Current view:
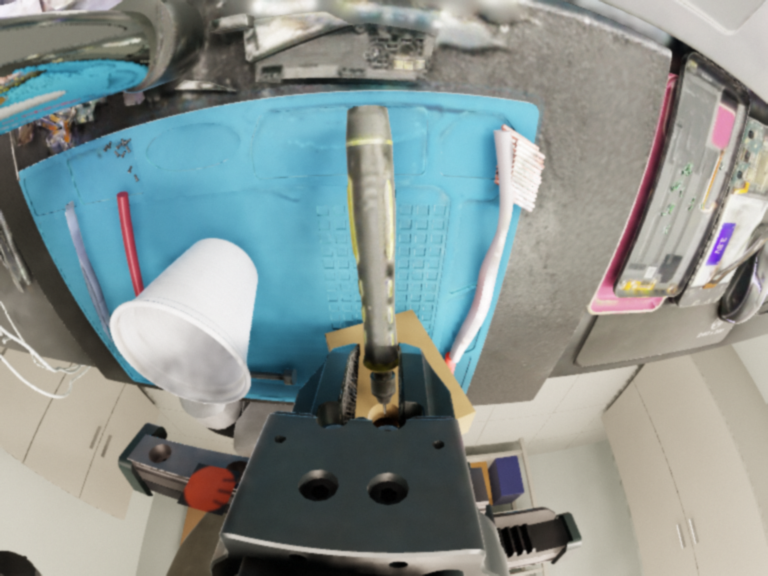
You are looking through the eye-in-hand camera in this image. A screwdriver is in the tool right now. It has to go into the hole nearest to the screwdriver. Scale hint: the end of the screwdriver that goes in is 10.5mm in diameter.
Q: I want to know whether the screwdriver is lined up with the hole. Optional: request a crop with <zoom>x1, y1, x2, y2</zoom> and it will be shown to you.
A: <zoom>330, 340, 440, 450</zoom>
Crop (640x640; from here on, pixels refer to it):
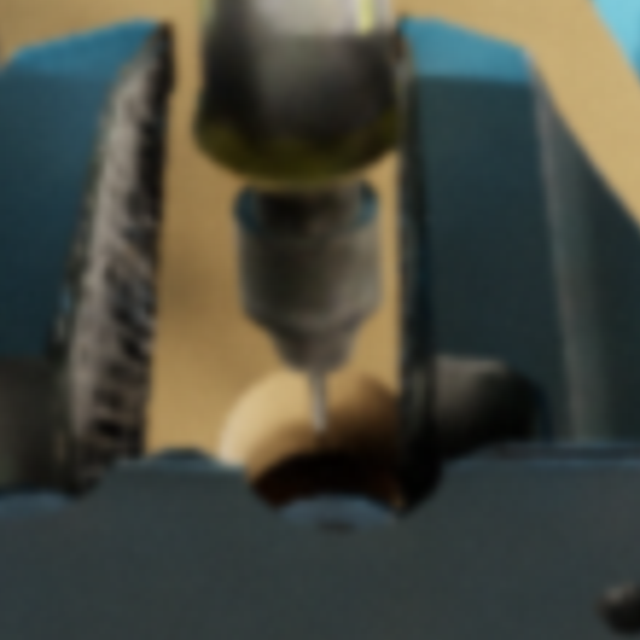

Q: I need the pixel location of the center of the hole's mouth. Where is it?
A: (319, 448)

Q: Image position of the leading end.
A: (320, 429)

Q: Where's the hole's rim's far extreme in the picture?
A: (315, 364)

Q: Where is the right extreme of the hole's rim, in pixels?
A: (419, 442)

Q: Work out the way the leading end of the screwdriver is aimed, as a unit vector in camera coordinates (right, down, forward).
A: [0.05, 0.95, 0.31]

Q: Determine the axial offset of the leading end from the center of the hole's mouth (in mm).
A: 4 mm

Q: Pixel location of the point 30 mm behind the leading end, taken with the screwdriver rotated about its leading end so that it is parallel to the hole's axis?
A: (309, 211)

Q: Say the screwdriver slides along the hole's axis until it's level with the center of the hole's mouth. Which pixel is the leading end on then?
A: (321, 450)

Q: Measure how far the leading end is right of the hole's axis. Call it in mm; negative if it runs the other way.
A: 0

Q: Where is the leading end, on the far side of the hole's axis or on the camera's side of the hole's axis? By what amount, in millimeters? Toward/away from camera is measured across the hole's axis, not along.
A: 0 mm

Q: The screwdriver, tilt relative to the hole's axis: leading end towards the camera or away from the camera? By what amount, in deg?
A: Towards, 22°

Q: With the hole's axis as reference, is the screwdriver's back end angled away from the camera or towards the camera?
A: Away

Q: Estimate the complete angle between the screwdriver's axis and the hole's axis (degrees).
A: 22°
